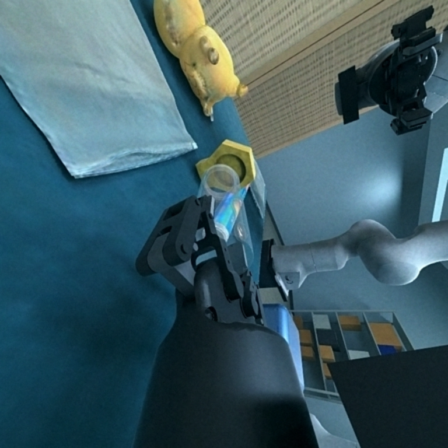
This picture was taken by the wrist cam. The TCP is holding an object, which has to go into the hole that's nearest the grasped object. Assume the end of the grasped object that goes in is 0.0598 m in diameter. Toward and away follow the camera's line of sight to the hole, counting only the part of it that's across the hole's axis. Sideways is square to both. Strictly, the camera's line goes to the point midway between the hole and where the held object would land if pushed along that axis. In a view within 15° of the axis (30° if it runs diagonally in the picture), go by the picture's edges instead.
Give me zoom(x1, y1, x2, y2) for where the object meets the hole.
zoom(160, 120, 290, 250)
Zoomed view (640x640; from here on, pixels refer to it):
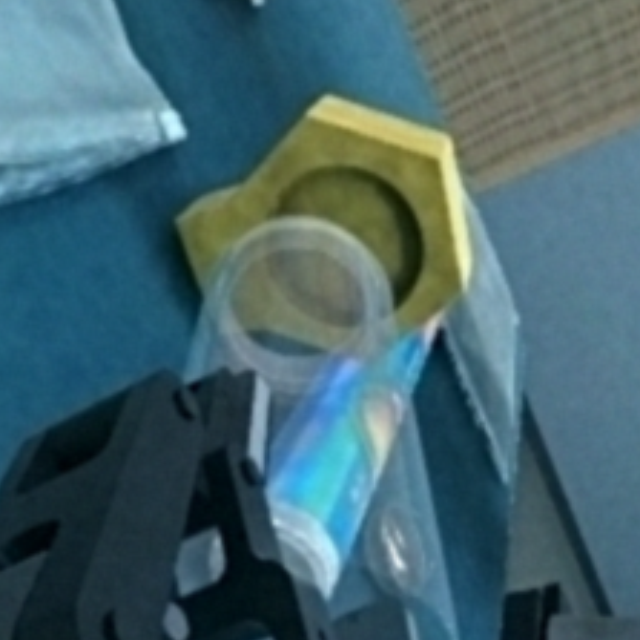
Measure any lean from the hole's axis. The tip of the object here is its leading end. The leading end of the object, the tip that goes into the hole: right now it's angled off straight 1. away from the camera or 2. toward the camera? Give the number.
1
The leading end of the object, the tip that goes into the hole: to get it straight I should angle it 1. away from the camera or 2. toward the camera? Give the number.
2
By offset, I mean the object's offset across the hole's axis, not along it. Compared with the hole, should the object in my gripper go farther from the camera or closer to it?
It should go closer to the camera.
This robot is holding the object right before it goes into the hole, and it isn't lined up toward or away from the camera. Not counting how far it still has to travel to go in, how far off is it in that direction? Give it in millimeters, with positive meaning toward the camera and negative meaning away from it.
-20 mm
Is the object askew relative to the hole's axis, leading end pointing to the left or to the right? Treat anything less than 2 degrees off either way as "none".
Left
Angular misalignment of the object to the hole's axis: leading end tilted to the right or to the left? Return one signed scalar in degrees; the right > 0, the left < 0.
-12
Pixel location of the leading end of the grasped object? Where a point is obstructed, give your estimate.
(298, 291)
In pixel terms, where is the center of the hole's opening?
(341, 251)
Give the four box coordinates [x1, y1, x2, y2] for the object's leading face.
[221, 213, 375, 361]
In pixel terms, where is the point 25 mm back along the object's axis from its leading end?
(298, 319)
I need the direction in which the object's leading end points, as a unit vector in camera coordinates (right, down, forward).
[-0.01, -0.61, 0.79]
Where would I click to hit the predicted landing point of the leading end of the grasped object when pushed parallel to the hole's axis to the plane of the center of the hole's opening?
(303, 284)
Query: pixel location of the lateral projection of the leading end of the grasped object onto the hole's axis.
(337, 257)
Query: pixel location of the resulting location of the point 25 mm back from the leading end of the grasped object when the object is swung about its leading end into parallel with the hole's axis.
(281, 319)
